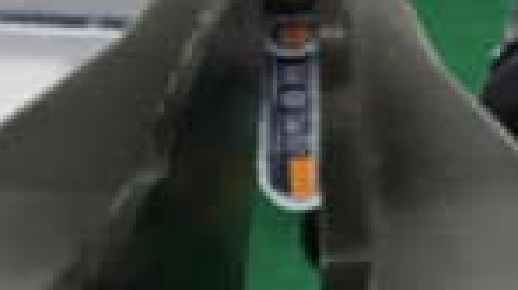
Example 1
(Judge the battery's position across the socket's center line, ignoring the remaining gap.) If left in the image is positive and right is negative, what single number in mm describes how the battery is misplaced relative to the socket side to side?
+5 mm
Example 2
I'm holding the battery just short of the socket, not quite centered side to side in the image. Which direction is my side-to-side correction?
Rightward.
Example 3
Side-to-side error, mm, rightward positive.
-5 mm
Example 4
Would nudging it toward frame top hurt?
Yes
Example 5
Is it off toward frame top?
Yes
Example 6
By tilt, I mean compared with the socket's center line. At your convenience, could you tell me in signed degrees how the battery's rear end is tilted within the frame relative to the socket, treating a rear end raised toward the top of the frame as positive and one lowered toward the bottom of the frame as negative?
+26°
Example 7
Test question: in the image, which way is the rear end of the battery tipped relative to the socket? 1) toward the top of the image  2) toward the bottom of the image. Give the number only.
1
